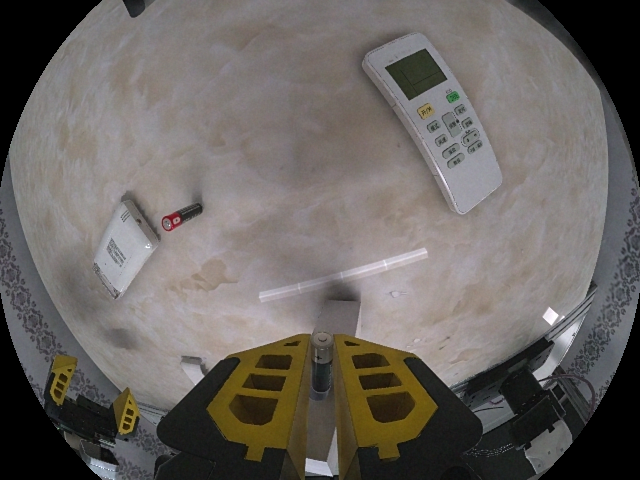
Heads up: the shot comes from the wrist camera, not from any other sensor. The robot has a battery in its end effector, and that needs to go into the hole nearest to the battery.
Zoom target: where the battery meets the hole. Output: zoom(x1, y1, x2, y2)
zoom(270, 310, 370, 410)
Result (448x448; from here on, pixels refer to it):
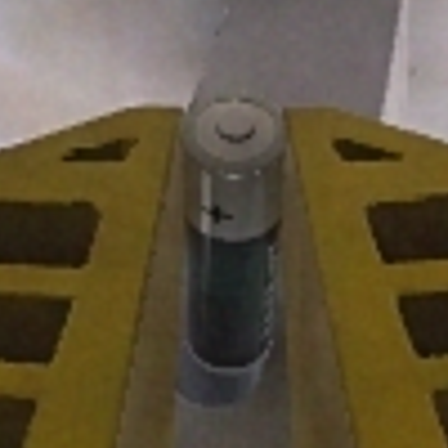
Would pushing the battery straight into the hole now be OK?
No. Tilt the battery's rear end 5 deg left and 6 deg to the far side, pivoting on its leading end. Move the battery 2.4 mm left and 1.9 mm to the near side. Then guide it straight in.
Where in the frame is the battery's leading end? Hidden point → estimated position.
(229, 342)
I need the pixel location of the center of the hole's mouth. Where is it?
(214, 369)
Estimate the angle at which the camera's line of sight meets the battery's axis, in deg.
27 deg
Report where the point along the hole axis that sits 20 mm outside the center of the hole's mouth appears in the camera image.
(195, 280)
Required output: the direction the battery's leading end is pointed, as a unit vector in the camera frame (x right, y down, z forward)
[-0.01, 0.90, 0.43]
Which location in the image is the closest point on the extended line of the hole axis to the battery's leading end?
(212, 358)
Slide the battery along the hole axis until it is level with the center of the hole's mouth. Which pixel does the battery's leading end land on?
(231, 353)
